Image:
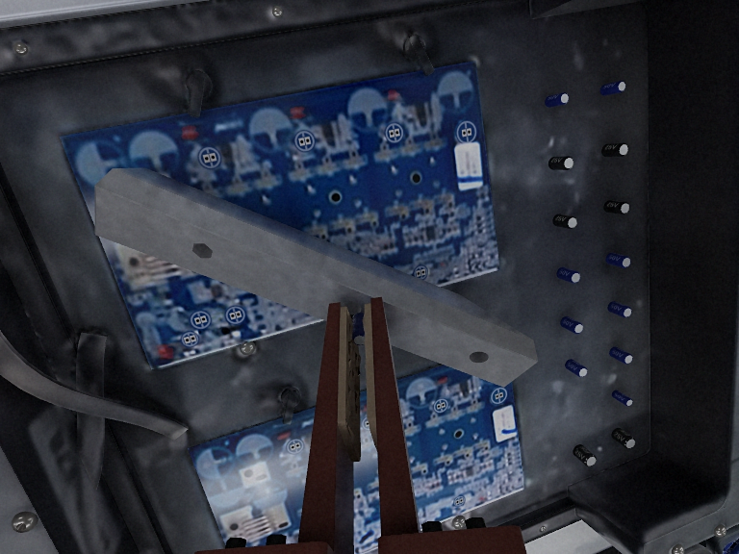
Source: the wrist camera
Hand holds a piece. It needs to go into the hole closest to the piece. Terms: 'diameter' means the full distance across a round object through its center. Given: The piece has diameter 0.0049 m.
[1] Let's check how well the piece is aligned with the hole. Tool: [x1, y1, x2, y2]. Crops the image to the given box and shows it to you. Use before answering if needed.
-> [310, 280, 410, 380]
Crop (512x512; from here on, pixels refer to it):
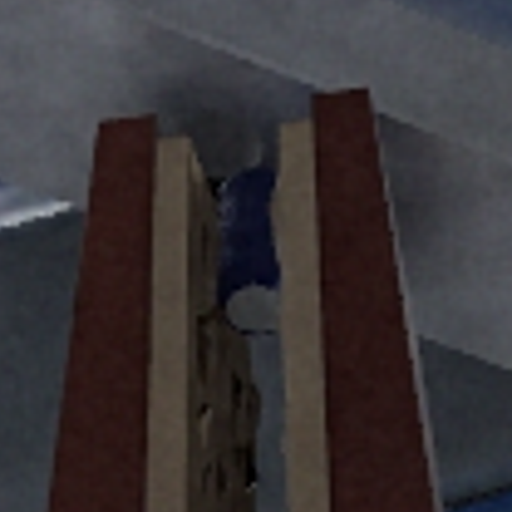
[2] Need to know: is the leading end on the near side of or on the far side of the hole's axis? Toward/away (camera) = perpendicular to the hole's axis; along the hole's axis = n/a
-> far side
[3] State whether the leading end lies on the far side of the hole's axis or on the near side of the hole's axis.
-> far side
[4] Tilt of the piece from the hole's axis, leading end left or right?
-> left
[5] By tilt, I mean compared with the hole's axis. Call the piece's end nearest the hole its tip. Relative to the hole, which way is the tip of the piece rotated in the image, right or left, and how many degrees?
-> Left, 4.9 degrees
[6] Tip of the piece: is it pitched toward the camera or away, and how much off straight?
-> Away, 10.2°
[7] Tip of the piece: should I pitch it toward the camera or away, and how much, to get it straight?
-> Toward, 10.2°
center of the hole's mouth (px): (211, 144)
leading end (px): (259, 192)
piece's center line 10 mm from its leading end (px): (257, 299)
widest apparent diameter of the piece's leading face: 79 px
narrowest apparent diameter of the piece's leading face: 61 px
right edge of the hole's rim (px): (262, 153)
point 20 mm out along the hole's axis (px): (164, 402)
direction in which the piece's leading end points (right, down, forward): [-0.01, -0.56, 0.83]
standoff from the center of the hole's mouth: 2.2 mm
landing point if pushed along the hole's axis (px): (263, 166)
